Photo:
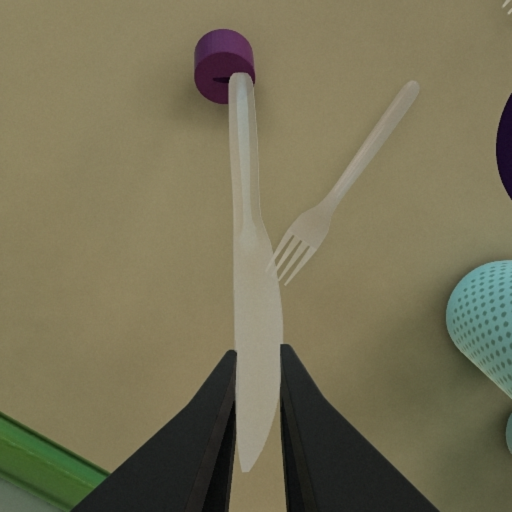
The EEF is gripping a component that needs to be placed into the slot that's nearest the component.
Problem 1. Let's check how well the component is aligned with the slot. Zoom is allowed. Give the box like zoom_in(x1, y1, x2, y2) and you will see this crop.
zoom_in(180, 20, 300, 140)
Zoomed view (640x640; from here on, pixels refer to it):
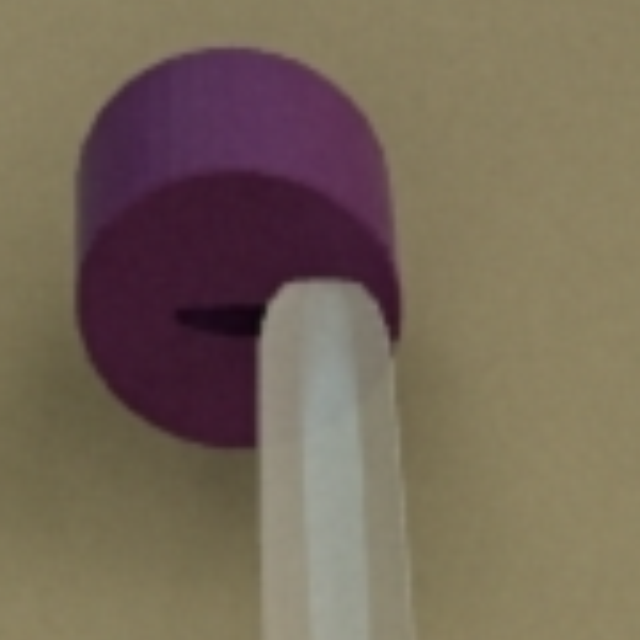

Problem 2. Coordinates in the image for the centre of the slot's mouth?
[240, 321]

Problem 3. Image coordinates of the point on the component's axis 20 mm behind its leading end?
[329, 426]

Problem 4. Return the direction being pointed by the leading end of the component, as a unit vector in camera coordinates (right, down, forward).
[-0.06, -0.88, 0.47]

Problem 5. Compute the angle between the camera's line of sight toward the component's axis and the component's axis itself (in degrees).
34

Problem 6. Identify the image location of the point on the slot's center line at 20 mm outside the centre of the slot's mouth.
[248, 475]

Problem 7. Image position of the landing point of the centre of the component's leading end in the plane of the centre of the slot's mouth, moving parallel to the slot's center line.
[319, 260]

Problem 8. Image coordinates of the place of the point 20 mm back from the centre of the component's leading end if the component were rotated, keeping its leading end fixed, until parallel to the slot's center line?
[332, 440]

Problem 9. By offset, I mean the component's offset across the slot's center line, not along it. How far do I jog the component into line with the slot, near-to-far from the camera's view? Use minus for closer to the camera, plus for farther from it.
+6.2 mm

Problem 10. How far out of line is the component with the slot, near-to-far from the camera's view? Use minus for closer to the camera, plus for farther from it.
-6.2 mm

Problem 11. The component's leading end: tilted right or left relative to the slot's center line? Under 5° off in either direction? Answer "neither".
neither

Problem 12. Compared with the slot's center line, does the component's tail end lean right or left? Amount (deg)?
1° left

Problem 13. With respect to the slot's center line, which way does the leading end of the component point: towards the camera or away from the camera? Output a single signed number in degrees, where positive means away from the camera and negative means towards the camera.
4

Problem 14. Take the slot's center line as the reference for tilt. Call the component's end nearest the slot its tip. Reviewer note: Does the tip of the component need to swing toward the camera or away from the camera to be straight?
The tip needs to swing 4° toward the camera.
